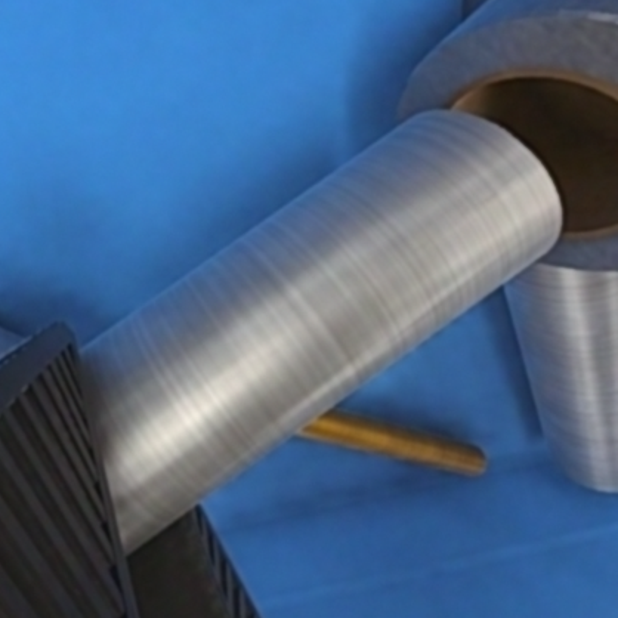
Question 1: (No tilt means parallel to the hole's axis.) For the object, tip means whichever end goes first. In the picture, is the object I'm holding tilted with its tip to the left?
No
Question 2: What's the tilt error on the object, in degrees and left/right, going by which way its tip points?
9° right
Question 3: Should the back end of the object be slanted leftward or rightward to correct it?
It should be slanted rightward.
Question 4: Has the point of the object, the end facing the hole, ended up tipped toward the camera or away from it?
Toward the camera
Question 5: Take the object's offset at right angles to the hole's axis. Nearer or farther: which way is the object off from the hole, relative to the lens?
Nearer
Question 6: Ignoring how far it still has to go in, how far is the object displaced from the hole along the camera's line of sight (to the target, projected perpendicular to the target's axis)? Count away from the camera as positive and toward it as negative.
-1 mm
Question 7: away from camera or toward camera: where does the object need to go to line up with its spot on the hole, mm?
away from camera, 1 mm
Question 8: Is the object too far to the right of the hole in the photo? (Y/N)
N
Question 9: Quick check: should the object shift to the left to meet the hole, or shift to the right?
It should shift to the right.
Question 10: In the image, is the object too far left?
Yes
